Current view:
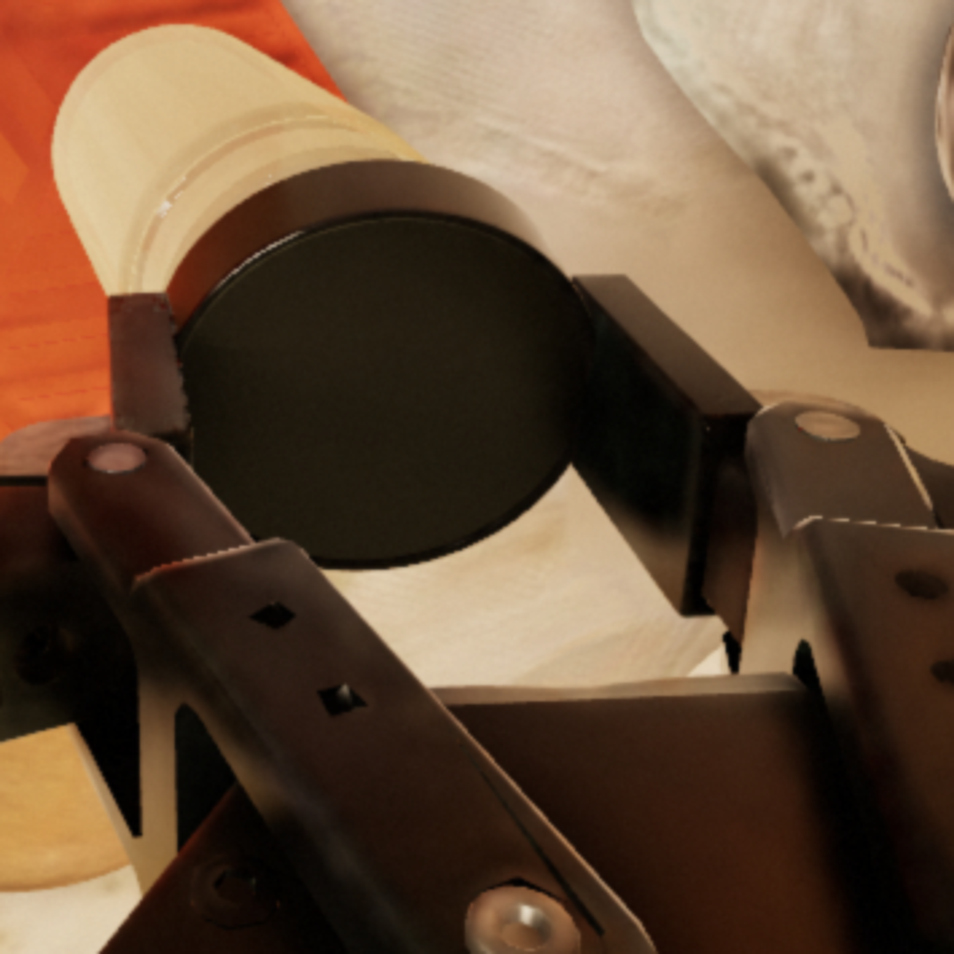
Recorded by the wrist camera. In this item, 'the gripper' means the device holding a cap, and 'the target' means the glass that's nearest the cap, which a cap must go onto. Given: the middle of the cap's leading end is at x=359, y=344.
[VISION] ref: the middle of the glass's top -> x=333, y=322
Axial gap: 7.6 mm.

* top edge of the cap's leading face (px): x=380, y=157
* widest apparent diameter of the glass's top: 362 px
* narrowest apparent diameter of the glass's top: 327 px
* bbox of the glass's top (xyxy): [154, 145, 505, 487]
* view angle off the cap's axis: 36°
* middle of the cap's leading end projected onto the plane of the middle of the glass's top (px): x=339, y=323
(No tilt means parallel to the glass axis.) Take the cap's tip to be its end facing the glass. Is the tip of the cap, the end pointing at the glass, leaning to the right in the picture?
Yes
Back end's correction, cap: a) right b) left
a
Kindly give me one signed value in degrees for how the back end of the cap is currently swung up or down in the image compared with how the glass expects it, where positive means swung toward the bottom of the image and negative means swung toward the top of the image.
+13°
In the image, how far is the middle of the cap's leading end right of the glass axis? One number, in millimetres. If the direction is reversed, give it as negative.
+0.9
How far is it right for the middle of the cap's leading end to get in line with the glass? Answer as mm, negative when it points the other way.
-0.9
